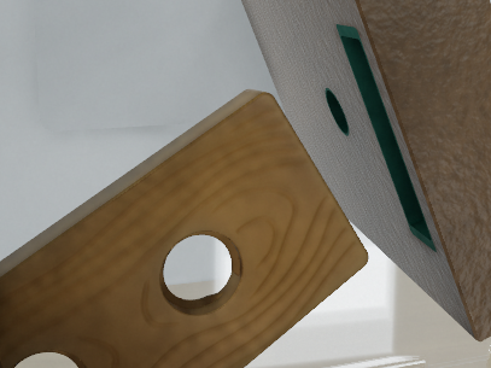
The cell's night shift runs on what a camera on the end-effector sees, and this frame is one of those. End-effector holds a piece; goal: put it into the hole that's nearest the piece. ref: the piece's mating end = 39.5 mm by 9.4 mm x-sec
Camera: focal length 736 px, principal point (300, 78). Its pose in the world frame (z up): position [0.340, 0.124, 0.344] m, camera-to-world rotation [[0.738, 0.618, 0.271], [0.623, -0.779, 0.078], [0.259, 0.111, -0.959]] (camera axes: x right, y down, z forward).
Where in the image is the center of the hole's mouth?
(386, 138)
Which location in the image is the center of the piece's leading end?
(313, 172)
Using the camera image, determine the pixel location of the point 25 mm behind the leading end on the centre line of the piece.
(204, 256)
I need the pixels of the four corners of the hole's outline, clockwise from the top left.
(340, 35), (359, 39), (432, 241), (409, 224)
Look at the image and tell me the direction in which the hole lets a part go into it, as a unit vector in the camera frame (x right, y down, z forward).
[0.90, -0.39, 0.20]
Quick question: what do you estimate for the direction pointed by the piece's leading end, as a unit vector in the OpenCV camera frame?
[0.77, -0.55, 0.30]
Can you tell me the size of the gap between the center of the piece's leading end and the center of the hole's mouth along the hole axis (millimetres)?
14.7
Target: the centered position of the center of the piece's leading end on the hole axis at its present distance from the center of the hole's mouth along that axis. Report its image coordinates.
(315, 170)
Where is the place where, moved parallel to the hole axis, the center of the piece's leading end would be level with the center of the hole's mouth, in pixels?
(382, 141)
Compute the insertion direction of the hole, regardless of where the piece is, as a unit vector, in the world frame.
[0.48, 0.88, 0.00]
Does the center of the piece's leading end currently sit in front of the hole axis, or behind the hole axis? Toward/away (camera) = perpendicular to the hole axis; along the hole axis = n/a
behind
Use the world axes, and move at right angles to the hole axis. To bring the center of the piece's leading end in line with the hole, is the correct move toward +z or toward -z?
+z
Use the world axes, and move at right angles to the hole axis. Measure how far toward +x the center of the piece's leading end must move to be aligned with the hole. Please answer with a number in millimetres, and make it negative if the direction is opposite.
-1.1
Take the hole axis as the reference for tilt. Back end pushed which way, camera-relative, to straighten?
Away from the camera.
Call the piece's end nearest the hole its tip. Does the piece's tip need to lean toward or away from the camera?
It needs to lean toward the camera.
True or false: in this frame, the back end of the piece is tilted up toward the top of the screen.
False
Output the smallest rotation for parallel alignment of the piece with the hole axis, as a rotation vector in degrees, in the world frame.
[8, -4, -10]
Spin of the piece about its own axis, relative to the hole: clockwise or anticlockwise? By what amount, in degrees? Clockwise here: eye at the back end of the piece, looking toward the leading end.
1° clockwise
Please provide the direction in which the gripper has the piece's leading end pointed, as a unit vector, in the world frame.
[0.31, 0.94, -0.15]
